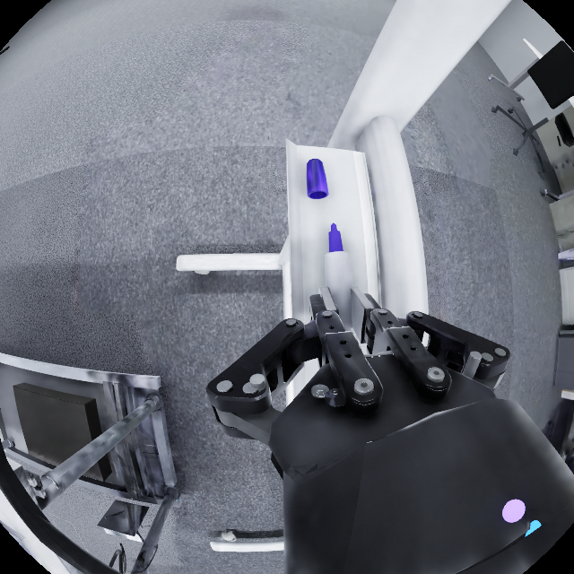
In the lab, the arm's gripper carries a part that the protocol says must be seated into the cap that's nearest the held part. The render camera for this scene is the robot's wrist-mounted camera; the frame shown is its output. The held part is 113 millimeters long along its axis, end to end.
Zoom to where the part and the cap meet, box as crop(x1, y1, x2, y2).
crop(260, 170, 370, 280)
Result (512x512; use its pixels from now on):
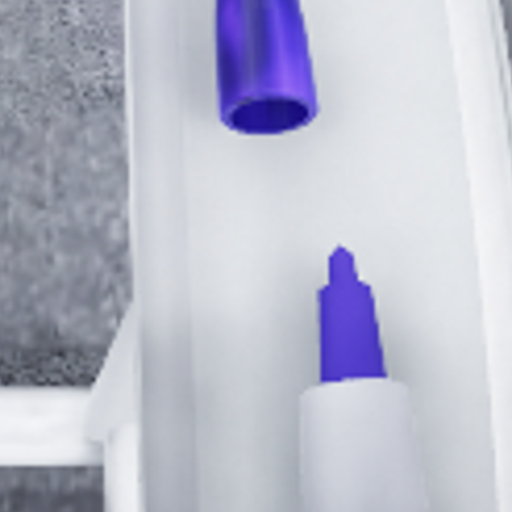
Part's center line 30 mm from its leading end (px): (359, 444)
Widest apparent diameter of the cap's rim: 78 px
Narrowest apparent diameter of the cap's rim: 33 px
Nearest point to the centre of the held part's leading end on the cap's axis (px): (282, 242)
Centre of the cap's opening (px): (269, 115)
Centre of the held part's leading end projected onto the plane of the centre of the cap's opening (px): (325, 117)
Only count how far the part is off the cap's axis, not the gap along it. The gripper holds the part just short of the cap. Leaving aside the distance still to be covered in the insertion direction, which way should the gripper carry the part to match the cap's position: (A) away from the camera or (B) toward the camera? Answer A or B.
B
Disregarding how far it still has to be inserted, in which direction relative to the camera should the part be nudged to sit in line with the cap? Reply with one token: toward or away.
toward
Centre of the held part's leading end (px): (339, 243)
